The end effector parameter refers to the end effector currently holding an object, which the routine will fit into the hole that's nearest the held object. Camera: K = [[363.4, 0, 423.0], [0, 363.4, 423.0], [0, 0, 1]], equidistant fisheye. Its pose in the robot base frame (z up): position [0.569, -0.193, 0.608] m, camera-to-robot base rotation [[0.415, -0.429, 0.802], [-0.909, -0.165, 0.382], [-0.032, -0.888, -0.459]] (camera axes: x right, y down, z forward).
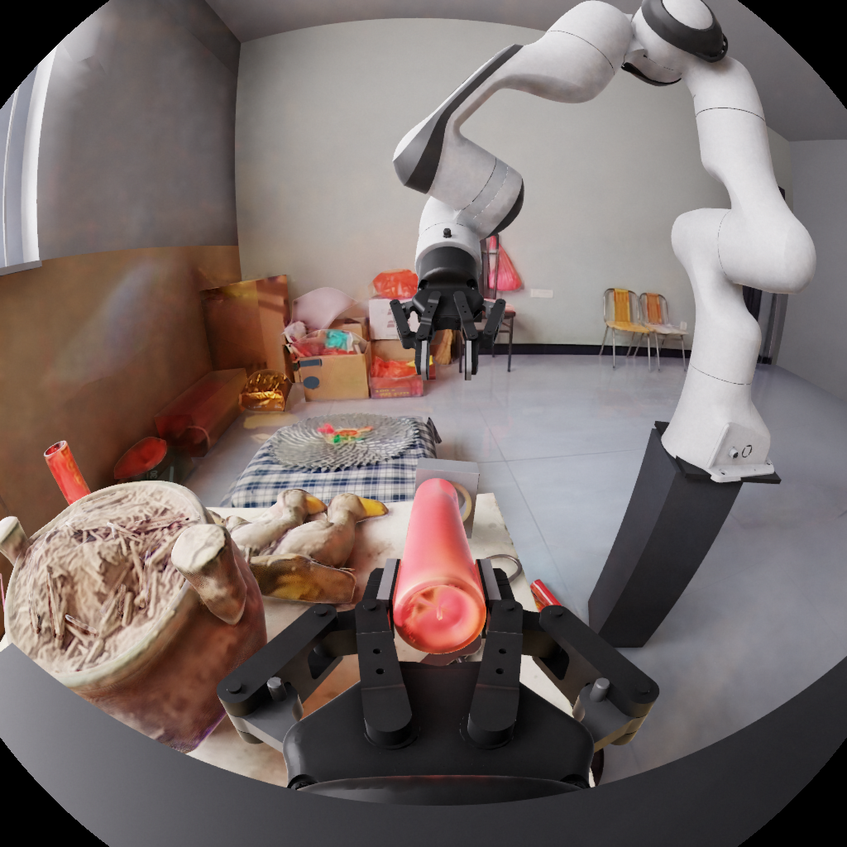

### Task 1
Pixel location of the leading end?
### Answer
(436, 498)

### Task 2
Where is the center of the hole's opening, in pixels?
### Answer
(444, 504)

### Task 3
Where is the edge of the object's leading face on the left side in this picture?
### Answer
(415, 496)

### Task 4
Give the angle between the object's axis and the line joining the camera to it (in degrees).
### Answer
15

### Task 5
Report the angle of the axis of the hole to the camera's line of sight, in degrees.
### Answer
22

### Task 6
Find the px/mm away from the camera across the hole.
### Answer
1.0

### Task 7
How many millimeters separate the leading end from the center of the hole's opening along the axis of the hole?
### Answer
4.4 mm

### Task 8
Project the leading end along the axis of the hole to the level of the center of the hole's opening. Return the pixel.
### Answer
(436, 496)

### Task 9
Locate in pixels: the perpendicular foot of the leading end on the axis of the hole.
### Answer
(444, 506)

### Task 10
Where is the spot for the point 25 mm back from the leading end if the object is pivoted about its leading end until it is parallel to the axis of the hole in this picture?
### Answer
(435, 508)

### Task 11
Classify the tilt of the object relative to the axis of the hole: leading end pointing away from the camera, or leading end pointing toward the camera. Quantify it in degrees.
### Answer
6° away

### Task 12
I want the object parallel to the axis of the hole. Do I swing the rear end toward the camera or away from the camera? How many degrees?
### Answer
6° away

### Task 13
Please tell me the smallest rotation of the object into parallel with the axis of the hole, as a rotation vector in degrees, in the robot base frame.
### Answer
[1, -6, -3]

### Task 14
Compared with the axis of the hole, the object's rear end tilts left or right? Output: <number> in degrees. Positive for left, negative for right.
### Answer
-3

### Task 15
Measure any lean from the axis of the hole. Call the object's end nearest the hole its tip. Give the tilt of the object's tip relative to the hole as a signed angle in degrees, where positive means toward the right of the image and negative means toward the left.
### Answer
-3°

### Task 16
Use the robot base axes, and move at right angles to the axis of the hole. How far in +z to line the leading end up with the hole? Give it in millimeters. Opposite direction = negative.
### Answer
-7.6

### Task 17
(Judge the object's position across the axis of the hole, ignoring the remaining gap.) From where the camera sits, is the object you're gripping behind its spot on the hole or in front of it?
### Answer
In front

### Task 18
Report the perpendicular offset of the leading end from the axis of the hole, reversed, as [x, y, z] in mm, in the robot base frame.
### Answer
[0.1, -7.6, -7.6]

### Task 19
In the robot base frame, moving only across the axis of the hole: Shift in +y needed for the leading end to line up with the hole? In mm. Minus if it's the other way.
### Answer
-7.6
